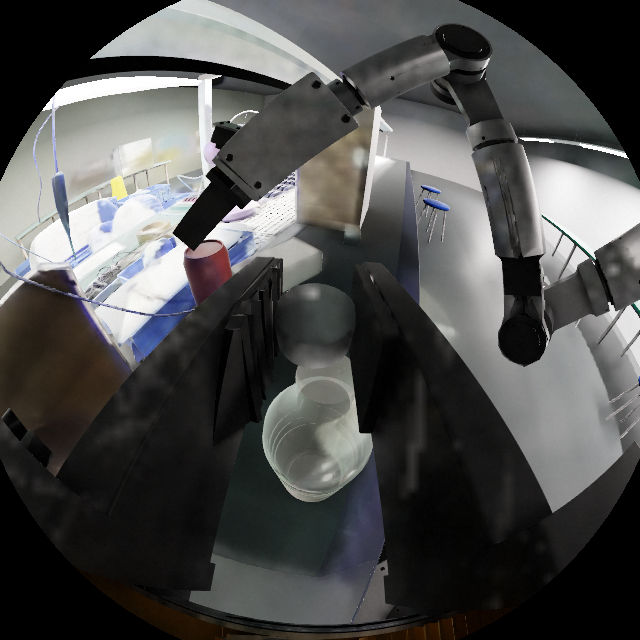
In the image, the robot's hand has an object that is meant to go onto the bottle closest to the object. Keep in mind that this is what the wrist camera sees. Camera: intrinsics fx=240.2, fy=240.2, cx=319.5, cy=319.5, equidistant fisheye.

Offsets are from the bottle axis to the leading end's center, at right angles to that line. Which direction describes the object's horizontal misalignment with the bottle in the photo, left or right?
Left
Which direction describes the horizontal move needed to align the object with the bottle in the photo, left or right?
Right
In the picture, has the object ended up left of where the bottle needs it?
Yes
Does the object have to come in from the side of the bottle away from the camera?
Yes
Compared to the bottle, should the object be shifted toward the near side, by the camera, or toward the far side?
Toward the near side, 9.1 mm.
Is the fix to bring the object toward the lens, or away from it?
Toward the lens, 9.1 mm.
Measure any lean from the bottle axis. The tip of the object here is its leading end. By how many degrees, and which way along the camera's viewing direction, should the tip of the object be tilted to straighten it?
7° toward the camera
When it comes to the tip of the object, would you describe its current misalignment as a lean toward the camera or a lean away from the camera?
Away
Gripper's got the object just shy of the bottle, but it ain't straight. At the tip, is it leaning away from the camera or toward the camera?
Away
